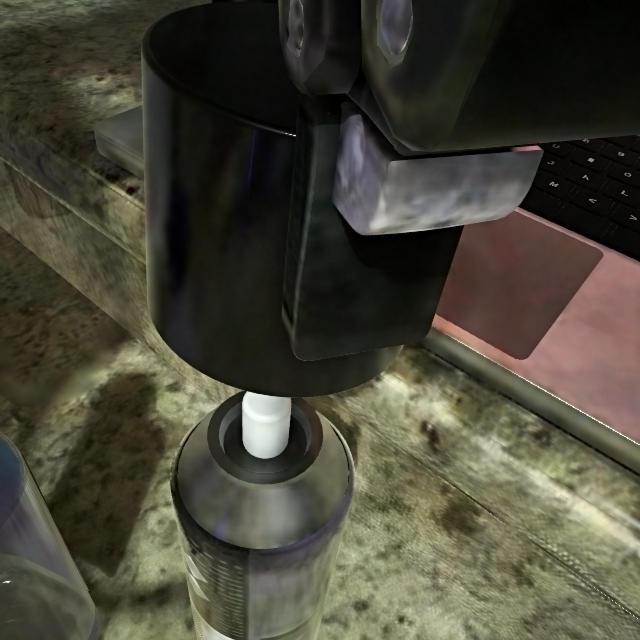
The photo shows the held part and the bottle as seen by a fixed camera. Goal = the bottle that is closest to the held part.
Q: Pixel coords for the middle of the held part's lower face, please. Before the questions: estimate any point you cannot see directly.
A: [282, 297]
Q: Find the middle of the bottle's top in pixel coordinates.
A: [267, 399]
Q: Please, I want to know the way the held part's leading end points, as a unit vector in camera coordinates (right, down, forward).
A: [-0.17, 0.73, 0.67]
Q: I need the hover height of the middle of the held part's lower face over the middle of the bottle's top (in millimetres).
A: 35.7
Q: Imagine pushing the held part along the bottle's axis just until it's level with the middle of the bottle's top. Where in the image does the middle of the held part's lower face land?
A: [275, 405]
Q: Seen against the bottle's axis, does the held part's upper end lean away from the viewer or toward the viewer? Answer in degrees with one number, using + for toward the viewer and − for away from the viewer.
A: -2
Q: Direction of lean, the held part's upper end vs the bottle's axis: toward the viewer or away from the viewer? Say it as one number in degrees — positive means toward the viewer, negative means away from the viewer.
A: -2
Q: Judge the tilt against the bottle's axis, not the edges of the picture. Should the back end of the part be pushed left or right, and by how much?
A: Left, 5°
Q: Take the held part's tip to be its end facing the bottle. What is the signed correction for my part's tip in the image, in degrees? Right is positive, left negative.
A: 5°
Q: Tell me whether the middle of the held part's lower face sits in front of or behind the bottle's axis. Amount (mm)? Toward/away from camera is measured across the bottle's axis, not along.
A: 1.8 mm in front
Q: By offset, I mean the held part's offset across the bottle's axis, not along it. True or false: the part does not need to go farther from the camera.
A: False
